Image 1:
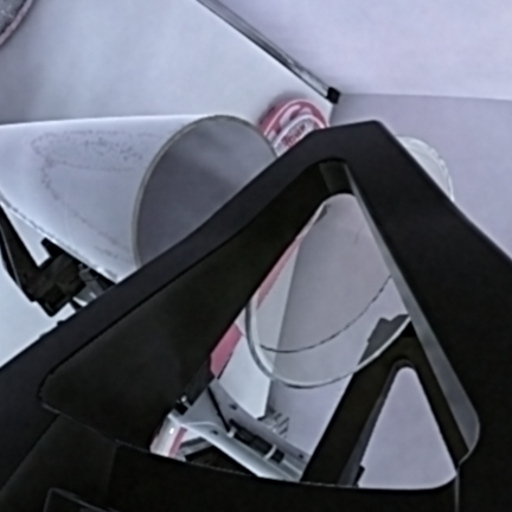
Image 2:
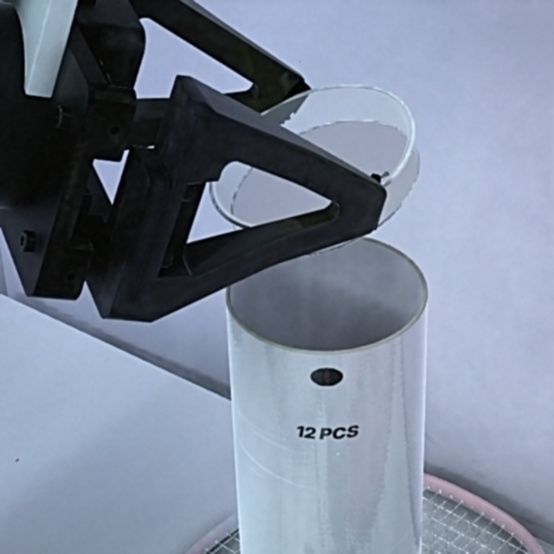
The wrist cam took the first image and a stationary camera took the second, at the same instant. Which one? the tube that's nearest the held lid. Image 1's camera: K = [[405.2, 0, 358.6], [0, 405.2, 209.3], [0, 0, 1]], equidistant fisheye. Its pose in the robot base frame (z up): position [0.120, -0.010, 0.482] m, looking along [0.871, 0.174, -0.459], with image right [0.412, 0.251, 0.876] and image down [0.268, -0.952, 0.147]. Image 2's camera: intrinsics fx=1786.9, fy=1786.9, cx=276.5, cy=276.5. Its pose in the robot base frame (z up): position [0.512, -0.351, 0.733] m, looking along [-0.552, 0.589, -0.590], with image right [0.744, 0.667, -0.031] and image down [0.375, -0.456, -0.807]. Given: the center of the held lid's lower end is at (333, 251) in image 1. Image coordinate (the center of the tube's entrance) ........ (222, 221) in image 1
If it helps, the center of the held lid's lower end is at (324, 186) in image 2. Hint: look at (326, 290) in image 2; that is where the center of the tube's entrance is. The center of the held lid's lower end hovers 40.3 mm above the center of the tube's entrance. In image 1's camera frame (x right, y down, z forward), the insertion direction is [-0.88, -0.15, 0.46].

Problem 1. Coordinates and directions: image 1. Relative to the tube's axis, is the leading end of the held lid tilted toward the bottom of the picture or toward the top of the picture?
Up
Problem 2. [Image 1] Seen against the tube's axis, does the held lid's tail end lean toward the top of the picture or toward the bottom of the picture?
Down
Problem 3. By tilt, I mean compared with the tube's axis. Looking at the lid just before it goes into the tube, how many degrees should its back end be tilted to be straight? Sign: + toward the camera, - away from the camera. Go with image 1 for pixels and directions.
-10.9°
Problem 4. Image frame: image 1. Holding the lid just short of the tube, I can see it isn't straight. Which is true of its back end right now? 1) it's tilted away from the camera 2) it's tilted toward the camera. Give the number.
2
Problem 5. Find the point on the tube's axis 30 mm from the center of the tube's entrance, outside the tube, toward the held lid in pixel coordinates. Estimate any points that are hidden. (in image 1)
(300, 240)
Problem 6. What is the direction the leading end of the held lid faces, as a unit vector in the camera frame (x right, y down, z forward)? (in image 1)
[-0.69, -0.36, 0.62]
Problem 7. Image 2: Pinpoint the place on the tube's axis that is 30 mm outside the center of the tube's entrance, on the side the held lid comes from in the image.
(324, 212)
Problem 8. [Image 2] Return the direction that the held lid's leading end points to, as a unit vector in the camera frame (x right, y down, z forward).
[0.34, 0.70, 0.63]
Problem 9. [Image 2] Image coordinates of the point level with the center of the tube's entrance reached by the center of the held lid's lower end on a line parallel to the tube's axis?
(326, 291)
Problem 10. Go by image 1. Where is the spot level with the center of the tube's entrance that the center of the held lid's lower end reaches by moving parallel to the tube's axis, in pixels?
(223, 224)
